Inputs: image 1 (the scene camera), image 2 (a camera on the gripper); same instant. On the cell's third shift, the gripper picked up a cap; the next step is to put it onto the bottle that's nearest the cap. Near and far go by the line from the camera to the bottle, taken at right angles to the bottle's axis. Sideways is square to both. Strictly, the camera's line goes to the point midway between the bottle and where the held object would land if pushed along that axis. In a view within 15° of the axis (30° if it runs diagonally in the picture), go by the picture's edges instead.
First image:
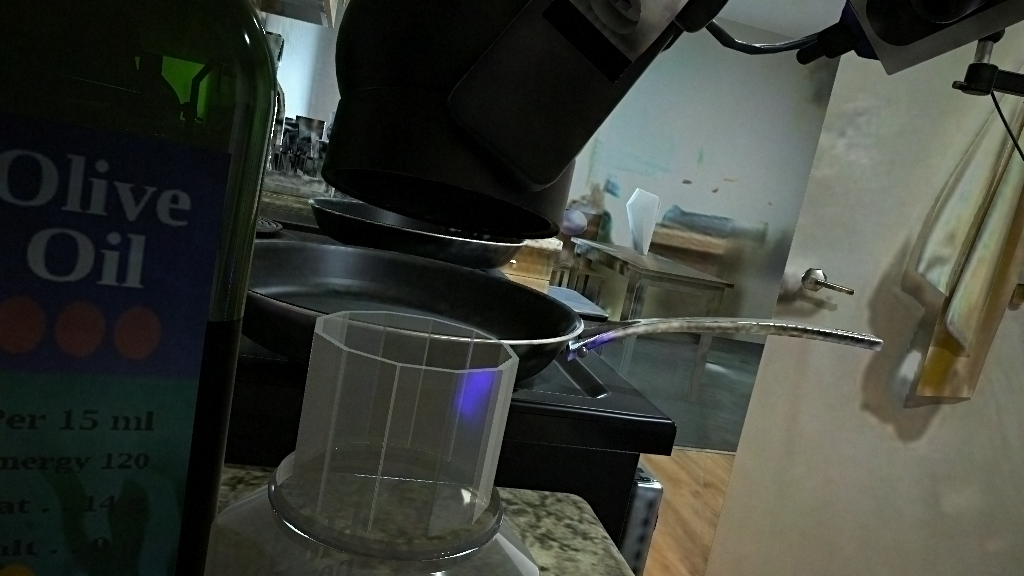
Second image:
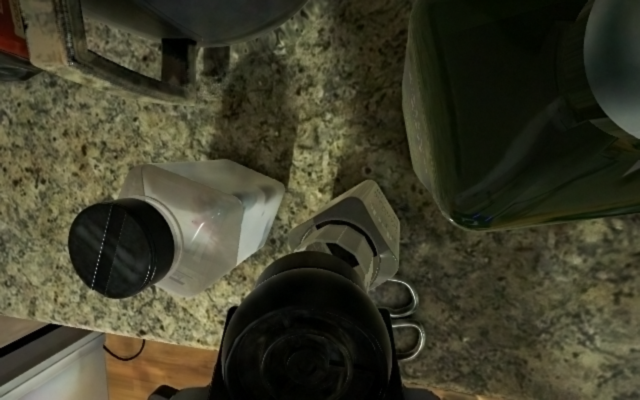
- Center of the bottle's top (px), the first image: (418, 338)
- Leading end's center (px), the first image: (442, 208)
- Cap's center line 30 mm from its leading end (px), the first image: (475, 62)
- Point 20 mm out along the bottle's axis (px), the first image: (435, 241)
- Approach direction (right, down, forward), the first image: [-0.20, 0.97, 0.16]
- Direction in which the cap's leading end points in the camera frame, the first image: [-0.21, 0.97, -0.09]
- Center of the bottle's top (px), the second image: (325, 280)
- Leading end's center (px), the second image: (309, 305)
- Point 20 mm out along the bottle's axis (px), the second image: (314, 298)
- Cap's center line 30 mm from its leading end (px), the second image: (307, 356)
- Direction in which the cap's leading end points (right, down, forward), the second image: [0.00, -0.23, 0.97]
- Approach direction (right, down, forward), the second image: [0.23, -0.15, 0.96]
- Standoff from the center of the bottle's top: 26.6 mm
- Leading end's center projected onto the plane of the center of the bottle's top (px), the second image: (324, 280)
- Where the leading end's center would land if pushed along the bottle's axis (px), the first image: (418, 338)
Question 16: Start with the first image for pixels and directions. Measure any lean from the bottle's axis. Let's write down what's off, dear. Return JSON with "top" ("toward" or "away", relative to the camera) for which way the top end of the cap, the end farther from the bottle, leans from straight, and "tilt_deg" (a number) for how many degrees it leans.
{"top": "away", "tilt_deg": 14}
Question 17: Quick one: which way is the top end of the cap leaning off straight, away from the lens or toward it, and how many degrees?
Away from the lens, 14°
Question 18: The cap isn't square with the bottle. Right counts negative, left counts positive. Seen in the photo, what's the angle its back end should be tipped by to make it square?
3°
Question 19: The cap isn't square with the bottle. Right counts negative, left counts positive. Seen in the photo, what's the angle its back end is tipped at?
-3°
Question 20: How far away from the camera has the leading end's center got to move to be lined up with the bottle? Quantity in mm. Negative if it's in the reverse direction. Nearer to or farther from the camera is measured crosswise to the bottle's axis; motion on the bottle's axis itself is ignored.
0.3
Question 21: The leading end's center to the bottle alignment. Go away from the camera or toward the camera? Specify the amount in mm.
Away, 0.3 mm
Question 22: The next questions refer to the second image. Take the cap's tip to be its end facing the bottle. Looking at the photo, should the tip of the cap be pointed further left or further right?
It should be pointed further right.
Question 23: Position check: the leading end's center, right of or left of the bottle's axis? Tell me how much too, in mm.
Left, 0.3 mm
